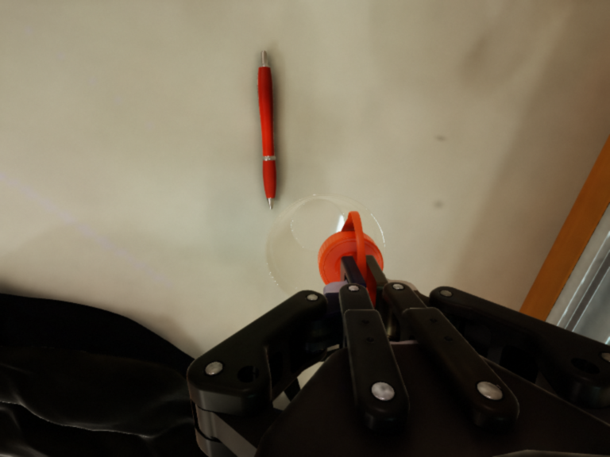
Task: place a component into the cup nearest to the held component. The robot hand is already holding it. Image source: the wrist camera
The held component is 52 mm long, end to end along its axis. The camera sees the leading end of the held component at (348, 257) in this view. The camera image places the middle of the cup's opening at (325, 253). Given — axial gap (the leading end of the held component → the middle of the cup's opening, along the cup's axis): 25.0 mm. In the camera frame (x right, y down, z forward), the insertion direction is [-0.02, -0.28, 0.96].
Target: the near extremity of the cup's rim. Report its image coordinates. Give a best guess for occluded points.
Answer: (306, 198)
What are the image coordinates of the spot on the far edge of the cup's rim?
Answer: (342, 302)
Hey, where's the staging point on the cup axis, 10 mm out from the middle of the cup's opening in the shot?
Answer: (326, 258)
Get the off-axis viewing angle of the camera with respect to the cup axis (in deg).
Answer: 22°
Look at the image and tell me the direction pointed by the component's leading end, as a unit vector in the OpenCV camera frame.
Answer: [-0.01, -0.29, 0.96]
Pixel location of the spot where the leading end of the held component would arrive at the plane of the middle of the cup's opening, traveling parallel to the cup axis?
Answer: (343, 245)
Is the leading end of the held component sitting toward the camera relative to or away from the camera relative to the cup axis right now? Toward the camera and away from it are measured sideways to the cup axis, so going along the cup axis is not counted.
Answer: toward
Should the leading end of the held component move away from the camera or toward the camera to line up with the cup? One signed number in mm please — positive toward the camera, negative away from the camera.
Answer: -2.0
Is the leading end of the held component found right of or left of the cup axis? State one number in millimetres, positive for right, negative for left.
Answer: 14.7
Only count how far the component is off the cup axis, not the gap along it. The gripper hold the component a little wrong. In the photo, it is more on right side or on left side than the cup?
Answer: Right side
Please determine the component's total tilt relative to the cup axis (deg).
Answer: 1°
